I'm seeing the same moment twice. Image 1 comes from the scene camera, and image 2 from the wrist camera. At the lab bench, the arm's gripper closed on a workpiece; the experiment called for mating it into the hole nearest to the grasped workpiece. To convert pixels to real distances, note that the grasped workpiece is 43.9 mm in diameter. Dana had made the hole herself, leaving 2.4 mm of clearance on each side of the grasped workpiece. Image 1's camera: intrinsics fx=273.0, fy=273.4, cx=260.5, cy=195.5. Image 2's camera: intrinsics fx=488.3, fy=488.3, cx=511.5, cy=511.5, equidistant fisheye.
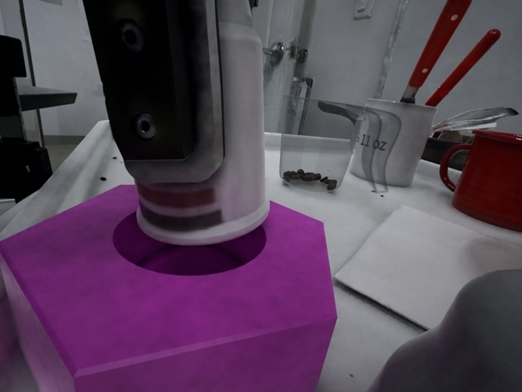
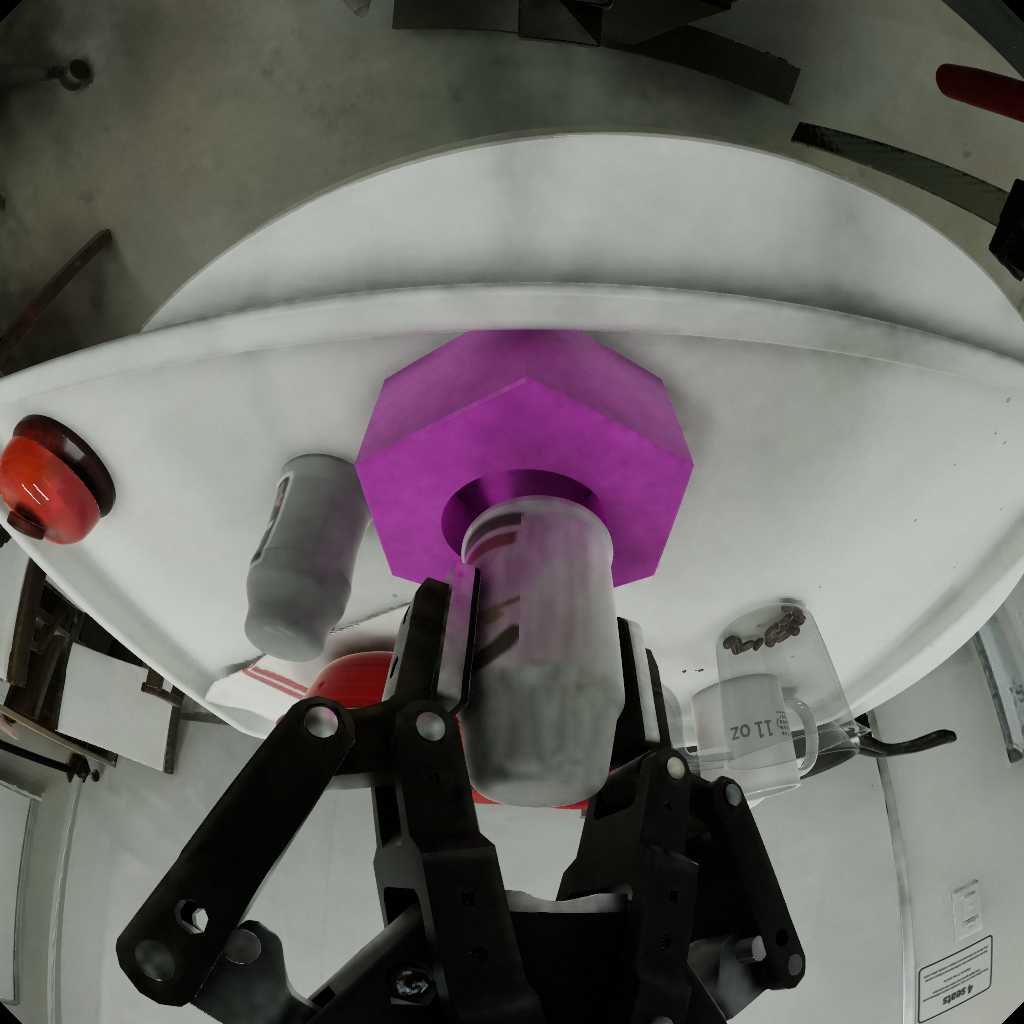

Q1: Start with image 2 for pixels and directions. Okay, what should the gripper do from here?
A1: Swing the workpiece's tail end 9° away from the camera, pivoting on its leading end. Move the workpiece 3.7 mm left and 4.4 mm towards the camera. Then slide it straight in.
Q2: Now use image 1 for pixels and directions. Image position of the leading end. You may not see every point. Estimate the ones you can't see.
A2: (206, 209)
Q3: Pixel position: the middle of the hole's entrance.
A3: (194, 229)
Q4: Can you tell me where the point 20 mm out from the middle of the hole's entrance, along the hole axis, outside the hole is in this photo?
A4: (197, 172)
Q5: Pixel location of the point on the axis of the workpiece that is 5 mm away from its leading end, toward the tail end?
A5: (205, 196)
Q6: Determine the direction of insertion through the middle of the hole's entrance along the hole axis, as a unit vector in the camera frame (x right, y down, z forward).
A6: [-0.13, 0.93, 0.35]
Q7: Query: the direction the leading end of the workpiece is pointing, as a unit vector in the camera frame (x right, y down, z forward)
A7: [0.01, 0.91, 0.42]
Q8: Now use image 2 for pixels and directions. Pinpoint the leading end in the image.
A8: (537, 552)
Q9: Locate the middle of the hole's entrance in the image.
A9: (524, 529)
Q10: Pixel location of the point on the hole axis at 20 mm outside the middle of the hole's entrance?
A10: (524, 587)
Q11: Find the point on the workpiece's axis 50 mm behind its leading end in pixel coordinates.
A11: (538, 707)
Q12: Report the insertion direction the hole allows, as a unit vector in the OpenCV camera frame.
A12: [0.01, -0.75, 0.66]
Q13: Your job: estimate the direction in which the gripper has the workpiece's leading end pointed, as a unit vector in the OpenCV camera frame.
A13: [0.03, -0.64, 0.77]
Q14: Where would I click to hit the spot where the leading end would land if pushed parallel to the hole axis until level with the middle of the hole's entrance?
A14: (536, 538)
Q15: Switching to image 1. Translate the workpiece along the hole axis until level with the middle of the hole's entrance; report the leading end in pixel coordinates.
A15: (205, 223)
